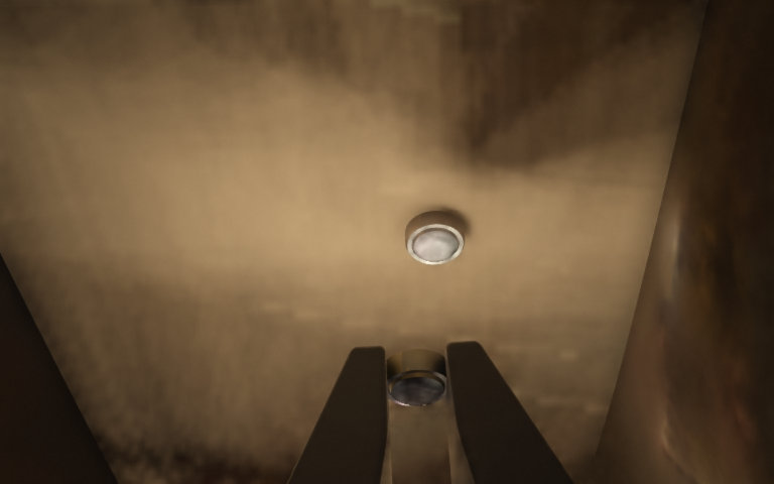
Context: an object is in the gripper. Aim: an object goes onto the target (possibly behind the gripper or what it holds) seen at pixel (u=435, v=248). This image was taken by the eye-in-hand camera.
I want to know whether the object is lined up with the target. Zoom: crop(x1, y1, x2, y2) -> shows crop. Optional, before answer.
crop(230, 160, 510, 440)
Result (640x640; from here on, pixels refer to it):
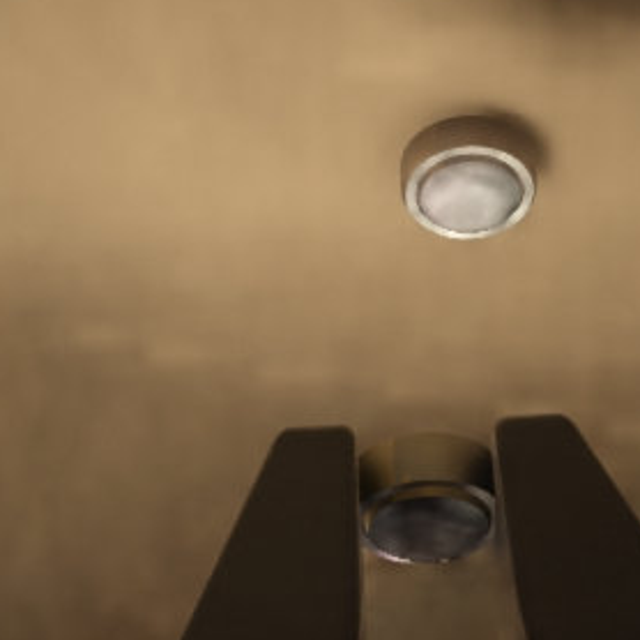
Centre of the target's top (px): (470, 201)
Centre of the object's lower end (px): (424, 475)
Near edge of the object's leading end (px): (420, 428)
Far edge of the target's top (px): (472, 248)
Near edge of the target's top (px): (467, 151)
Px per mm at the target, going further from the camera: 11.2
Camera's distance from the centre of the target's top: 12.3 cm
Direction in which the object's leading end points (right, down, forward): [-0.03, -0.74, 0.67]
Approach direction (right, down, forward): [-0.01, -0.69, 0.72]
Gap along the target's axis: 23.4 mm
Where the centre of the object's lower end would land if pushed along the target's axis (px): (411, 178)

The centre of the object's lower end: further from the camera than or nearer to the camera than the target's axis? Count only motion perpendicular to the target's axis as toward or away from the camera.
Nearer

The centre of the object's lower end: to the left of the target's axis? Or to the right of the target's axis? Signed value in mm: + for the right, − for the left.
-3.6

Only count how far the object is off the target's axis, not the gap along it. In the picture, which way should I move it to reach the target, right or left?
right
